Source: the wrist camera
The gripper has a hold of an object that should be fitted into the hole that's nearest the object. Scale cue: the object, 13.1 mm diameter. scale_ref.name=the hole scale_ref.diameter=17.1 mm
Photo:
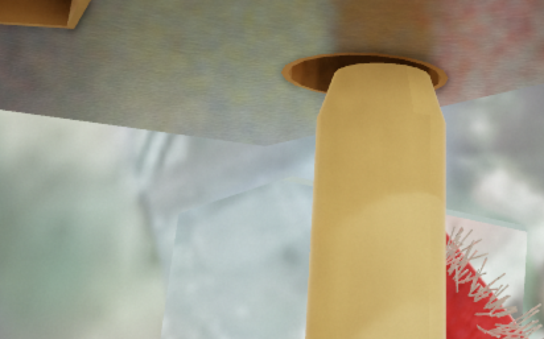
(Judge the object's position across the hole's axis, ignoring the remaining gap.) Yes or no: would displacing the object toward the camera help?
No
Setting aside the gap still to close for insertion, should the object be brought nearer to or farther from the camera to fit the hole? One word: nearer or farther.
farther
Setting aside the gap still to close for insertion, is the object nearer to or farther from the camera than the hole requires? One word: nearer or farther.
nearer
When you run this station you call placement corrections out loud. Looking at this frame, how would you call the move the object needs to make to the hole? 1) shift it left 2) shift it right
1
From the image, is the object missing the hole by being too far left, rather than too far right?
No
